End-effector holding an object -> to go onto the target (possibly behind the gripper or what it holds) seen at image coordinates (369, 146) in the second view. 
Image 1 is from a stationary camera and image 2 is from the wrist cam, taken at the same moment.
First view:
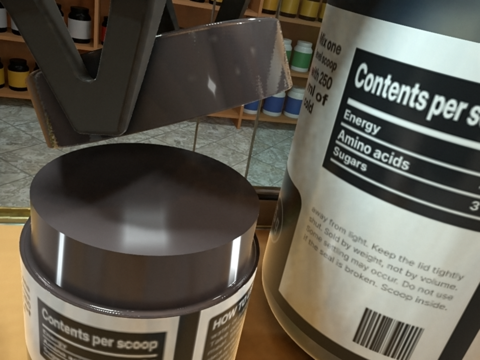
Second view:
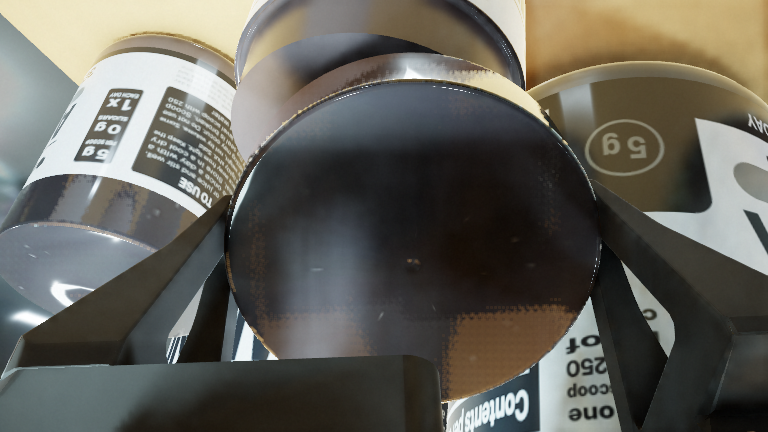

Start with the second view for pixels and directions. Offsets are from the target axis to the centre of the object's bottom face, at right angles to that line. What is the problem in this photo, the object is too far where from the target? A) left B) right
B

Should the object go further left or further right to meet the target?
left

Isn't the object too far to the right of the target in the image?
Yes

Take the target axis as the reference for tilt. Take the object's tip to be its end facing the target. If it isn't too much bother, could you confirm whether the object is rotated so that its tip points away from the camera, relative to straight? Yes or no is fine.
Yes

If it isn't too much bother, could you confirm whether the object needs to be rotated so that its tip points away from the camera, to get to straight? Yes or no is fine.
No

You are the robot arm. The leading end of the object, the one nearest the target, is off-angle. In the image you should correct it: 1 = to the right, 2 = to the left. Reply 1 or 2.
1

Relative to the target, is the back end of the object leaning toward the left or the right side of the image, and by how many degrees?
Toward the right side, 4 degrees

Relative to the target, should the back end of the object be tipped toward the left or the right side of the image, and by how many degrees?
Toward the left side, 4 degrees
